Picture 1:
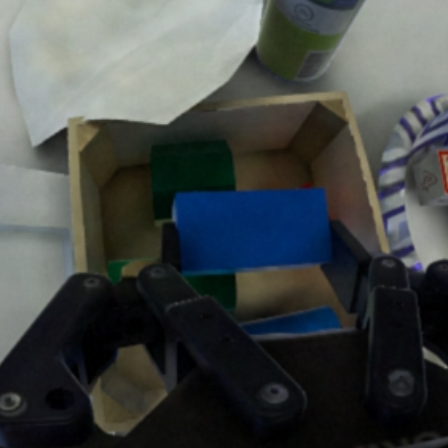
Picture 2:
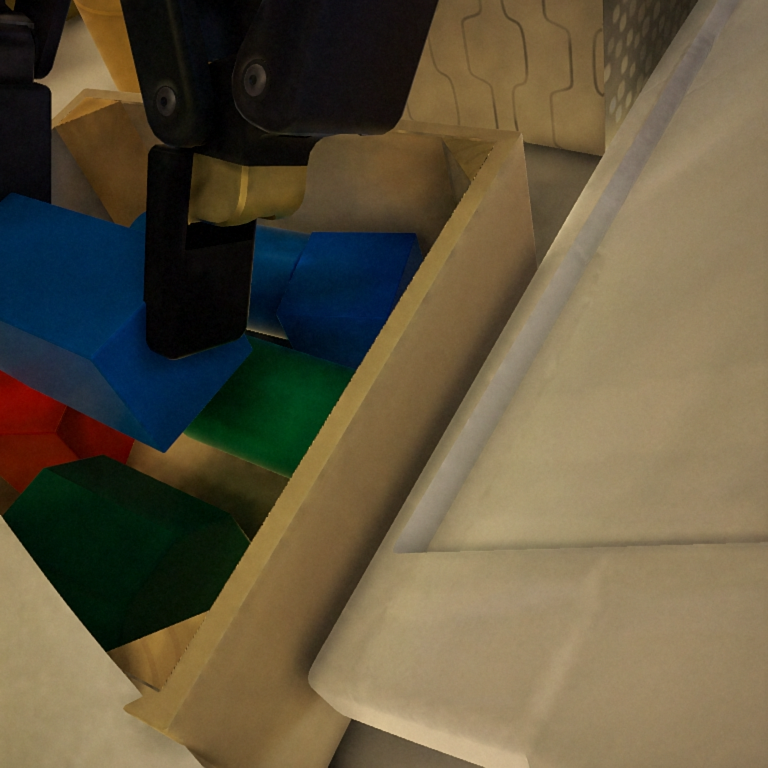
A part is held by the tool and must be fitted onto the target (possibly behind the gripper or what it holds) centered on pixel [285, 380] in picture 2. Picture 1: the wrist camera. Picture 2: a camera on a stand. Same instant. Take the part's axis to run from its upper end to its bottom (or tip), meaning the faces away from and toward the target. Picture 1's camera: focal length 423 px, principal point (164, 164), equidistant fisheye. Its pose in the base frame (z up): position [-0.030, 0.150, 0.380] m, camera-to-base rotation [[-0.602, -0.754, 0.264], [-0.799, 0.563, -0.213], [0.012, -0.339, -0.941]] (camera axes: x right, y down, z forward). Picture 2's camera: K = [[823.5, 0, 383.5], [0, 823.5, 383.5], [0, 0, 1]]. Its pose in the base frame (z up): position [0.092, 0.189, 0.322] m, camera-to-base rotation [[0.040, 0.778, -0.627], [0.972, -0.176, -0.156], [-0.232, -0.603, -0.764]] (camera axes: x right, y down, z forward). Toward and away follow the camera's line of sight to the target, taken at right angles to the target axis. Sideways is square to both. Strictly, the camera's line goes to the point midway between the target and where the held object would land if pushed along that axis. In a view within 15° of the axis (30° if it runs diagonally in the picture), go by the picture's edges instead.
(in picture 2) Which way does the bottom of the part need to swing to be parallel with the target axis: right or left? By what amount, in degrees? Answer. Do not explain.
0.8° right
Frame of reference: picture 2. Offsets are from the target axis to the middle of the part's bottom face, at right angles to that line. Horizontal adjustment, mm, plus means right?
28.3 mm
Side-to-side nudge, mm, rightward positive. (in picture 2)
28.3 mm
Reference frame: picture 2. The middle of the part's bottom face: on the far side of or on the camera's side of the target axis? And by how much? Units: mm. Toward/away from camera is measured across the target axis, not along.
19.6 mm to the far side
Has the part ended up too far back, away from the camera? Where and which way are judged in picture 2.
Yes
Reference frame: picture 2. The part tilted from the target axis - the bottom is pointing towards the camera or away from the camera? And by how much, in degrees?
1.5° towards
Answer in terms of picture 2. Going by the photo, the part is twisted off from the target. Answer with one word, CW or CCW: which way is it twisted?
CW
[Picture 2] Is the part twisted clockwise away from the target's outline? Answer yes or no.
Yes
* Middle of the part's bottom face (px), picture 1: (240, 239)
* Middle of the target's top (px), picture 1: (172, 284)
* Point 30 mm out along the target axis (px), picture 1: (174, 280)
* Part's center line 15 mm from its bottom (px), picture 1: (248, 234)
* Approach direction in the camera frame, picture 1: [-0.01, 0.34, 0.94]
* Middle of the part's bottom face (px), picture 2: (117, 360)
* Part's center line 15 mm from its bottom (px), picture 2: (82, 313)
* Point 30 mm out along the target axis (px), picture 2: (235, 287)
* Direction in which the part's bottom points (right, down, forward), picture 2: [0.23, 0.62, 0.75]
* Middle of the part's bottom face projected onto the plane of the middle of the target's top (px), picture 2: (145, 396)
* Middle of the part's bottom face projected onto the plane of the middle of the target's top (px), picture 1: (235, 244)
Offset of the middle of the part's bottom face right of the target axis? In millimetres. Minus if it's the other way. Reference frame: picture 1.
+29.2
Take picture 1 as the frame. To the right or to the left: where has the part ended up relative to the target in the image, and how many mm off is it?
To the right, 29.2 mm
